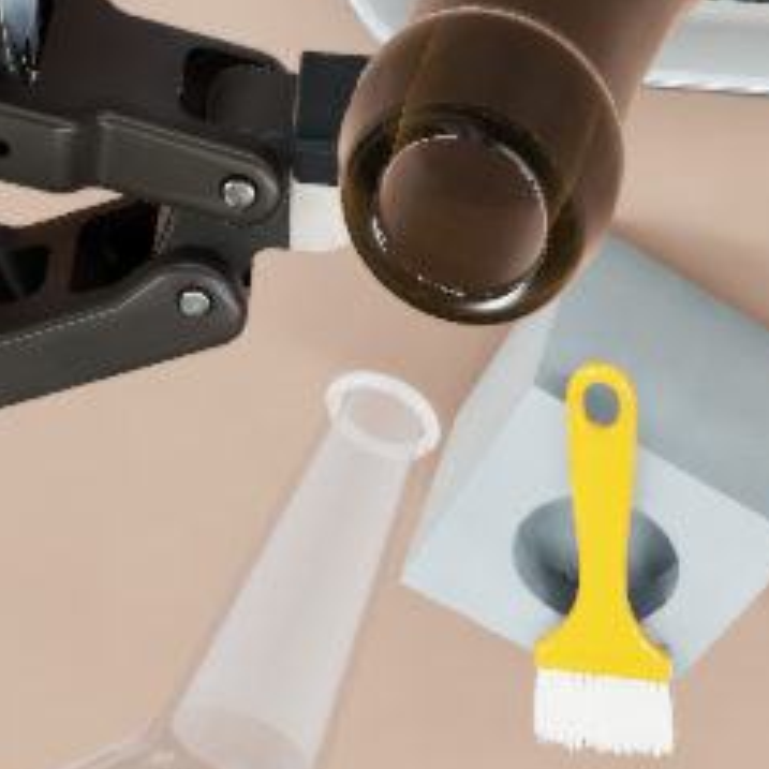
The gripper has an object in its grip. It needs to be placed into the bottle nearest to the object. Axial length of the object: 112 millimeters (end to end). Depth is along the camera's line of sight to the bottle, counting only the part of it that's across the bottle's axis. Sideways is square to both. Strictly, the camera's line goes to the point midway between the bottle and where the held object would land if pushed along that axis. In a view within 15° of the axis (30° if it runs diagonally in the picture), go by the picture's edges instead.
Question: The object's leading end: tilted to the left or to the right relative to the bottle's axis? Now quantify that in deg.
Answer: 2° right

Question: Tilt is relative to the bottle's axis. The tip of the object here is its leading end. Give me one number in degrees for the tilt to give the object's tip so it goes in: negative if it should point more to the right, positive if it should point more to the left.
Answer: +2°

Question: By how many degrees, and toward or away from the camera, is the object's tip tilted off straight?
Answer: 13 degrees, toward the camera.

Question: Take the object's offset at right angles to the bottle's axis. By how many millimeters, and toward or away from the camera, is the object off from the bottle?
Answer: 3.0 mm away from the camera.

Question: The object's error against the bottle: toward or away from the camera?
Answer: Away

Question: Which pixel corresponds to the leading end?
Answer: (385, 410)

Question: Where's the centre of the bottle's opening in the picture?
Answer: (460, 221)

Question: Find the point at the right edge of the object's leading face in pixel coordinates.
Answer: (439, 435)

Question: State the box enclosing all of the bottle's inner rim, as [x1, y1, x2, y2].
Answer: [374, 139, 546, 298]

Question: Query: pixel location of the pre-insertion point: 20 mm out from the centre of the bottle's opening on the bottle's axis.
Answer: (420, 325)

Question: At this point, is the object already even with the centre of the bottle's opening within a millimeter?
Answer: No

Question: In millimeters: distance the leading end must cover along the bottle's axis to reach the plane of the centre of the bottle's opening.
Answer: 31.3 mm

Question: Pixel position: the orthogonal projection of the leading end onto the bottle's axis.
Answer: (395, 390)

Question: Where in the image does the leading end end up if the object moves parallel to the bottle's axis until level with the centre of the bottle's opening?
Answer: (450, 241)

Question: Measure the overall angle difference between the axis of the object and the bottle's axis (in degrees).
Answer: 13
